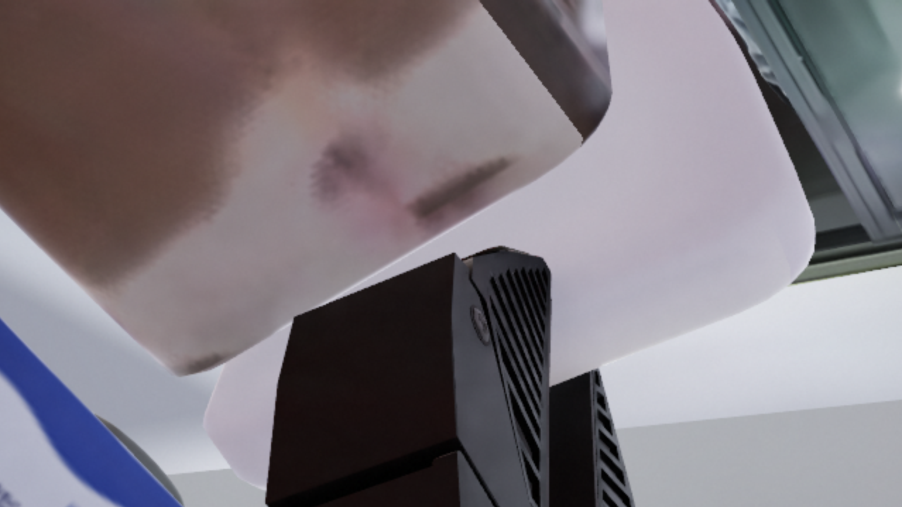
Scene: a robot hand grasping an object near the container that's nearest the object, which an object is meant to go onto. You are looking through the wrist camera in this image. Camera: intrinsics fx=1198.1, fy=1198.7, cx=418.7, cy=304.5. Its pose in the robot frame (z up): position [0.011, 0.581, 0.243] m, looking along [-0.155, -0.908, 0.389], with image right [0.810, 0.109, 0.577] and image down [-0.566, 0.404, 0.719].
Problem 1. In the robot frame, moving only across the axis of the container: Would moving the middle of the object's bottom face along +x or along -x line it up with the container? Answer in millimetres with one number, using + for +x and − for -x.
-1

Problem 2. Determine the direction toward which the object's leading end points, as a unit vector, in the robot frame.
[0.14, 0.00, -0.99]

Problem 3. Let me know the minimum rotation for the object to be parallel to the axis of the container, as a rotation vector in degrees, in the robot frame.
[0, 8, 0]

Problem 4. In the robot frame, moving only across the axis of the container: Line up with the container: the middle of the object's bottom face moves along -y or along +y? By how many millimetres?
-y, 7 mm

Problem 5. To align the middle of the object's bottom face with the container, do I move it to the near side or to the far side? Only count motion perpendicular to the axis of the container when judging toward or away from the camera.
far side

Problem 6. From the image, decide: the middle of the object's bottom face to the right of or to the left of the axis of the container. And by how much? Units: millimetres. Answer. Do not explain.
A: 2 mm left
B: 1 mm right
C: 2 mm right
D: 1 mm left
B

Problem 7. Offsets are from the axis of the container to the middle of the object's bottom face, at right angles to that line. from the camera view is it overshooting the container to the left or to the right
to the right

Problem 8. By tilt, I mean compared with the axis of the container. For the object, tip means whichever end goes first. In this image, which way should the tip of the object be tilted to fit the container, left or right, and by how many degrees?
Left, 8 degrees

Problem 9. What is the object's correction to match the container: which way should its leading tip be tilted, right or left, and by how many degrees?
Left, 8 degrees

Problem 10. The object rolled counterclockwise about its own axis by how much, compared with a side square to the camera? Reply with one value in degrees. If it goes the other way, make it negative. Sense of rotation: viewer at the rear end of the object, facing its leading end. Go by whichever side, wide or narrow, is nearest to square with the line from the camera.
+13

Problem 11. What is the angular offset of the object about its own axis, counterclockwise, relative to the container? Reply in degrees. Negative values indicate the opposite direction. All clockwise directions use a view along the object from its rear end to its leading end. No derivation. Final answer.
-3
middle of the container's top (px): [412, 114]
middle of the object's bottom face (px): [446, 152]
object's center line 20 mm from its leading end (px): [484, 223]
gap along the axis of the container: 10 mm
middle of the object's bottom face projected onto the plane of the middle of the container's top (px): [420, 118]
